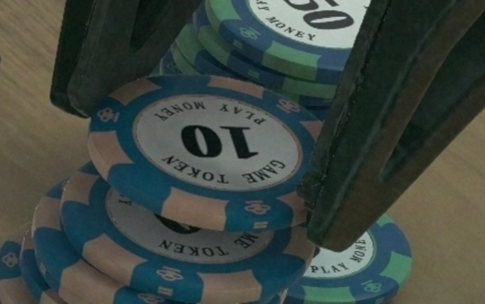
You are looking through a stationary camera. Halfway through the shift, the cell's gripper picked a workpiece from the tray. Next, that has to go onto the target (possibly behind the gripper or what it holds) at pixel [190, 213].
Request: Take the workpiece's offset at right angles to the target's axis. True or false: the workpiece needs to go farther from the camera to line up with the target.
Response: False

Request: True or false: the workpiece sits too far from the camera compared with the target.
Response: True

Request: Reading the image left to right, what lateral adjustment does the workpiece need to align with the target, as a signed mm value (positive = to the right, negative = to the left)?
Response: -1.7 mm

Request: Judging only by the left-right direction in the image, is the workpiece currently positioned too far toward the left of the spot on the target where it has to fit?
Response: No
